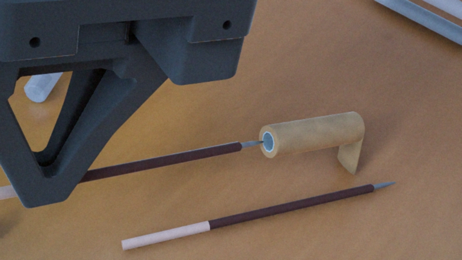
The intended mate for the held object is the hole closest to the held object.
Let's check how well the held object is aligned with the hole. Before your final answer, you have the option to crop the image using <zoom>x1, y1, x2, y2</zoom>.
<zoom>210, 100, 310, 200</zoom>
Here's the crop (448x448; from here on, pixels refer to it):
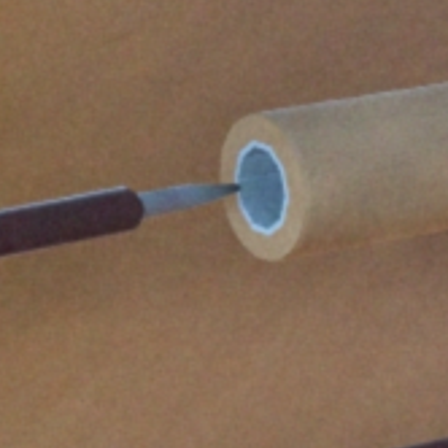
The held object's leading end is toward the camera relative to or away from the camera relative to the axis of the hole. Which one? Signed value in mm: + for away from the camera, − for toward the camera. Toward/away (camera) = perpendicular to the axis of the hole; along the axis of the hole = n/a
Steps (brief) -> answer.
Leading end at (241, 186), hole at (261, 187)
Gap along the axis ≈ 0.6 mm
Pushed straight in, it lands at (247, 185)
Its miss has a component of 13.3 px away from the camera
Scale that way ≈ 6.29 px/mm
Offset = 13.3 / 6.29 = 2.1 mm
Final answer: 2.1
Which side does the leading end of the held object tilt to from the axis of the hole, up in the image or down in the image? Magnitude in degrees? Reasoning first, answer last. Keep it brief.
Leading end at (241, 186)
20 mm back along its center line: (48, 224)
If it were straight, that would be at (47, 220)
The difference has a component of 4.8 px down in the image
At about 11.79 px/mm, that's 4.8 / 11.79 = 0.4 mm
Its rear end leans asin(0.4 / 20) = 1° that way, so its leading end points up in the image
Final answer: 1° up
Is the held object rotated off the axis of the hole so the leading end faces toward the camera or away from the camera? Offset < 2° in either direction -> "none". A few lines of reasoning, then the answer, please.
If it were straight, the held object would be seen about 57° from end-on
It's seen about 56° from end-on
Its rear end leans 57 - 56 = 1° toward the camera, so its leading end points away from the camera
Final answer: none
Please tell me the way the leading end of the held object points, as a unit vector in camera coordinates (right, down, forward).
[0.84, -0.15, 0.52]
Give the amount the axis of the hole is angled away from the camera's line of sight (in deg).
56
